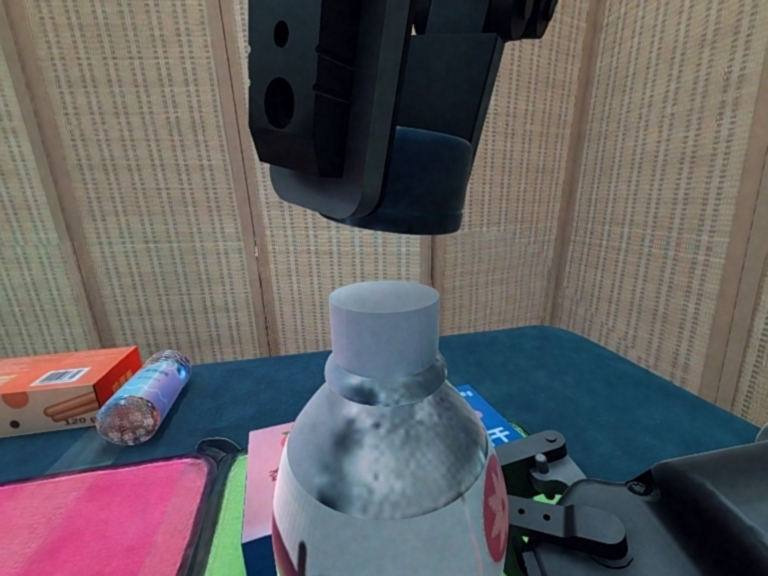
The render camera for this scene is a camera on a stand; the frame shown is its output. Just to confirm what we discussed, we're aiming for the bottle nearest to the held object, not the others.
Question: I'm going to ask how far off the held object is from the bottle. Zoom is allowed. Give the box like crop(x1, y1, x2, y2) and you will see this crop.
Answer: crop(240, 80, 520, 360)
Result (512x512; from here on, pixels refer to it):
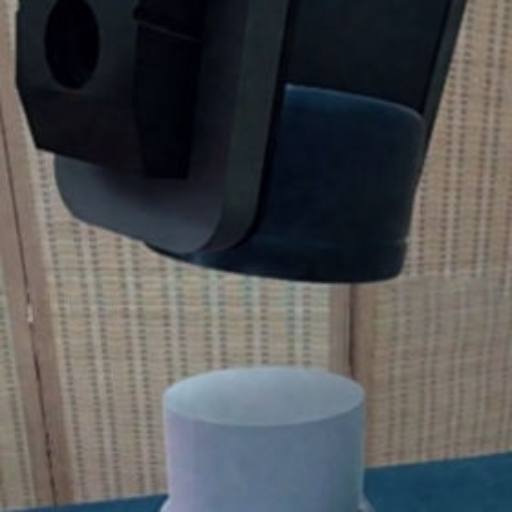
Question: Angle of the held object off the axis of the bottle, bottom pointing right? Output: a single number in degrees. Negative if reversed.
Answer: -7
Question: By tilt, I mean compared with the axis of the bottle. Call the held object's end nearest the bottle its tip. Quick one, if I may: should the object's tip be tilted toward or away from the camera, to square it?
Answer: Toward
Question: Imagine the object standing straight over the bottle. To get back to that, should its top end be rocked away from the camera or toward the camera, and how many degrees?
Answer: Away from the camera, 5 degrees.
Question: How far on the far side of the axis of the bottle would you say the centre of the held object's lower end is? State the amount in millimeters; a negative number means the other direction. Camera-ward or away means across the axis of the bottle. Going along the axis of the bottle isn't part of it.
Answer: -1
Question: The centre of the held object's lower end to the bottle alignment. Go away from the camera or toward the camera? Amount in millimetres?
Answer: Away, 1 mm
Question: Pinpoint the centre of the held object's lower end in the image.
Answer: (272, 256)
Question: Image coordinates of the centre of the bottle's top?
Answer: (263, 390)
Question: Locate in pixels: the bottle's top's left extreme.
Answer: (162, 391)
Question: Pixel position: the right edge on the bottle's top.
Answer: (364, 389)
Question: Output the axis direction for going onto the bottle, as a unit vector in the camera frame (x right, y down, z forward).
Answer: [0.01, 0.96, 0.27]
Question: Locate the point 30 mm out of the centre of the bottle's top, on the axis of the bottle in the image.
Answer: (260, 151)
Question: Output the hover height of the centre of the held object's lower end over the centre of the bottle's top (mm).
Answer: 18 mm
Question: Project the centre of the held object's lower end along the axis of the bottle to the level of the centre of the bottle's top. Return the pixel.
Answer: (273, 392)
